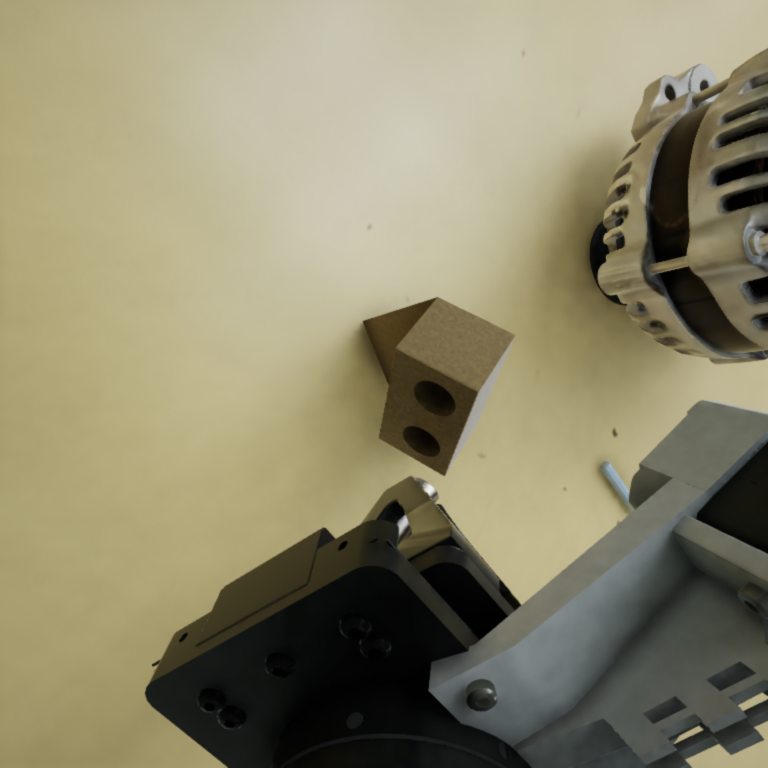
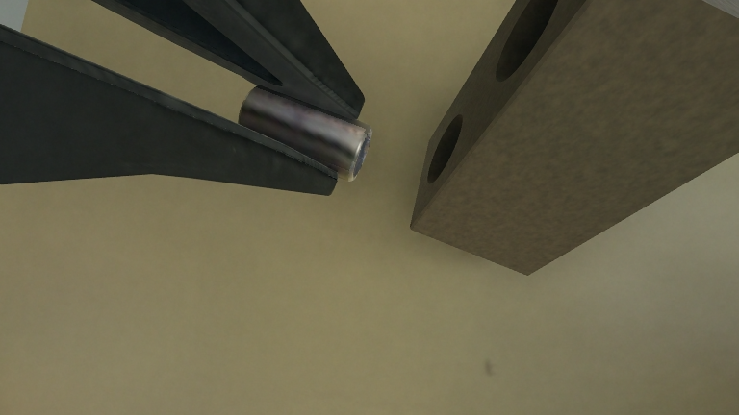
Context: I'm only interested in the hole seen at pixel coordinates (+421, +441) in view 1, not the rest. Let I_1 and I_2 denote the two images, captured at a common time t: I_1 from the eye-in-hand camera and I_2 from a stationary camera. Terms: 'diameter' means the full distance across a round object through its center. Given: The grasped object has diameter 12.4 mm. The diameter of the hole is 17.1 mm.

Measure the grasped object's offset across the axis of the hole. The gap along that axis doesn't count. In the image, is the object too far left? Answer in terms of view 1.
No
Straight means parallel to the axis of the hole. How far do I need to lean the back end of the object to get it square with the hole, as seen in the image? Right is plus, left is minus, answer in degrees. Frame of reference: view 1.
4°
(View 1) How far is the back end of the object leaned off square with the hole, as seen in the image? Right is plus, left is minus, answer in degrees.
-4°
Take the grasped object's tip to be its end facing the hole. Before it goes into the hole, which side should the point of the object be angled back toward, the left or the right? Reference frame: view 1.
It should be angled back toward the left.
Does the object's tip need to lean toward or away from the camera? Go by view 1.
It needs to lean away from the camera.
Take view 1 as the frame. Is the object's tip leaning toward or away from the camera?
It's leaning toward the camera.
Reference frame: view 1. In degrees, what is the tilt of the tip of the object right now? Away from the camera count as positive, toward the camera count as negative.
-8°
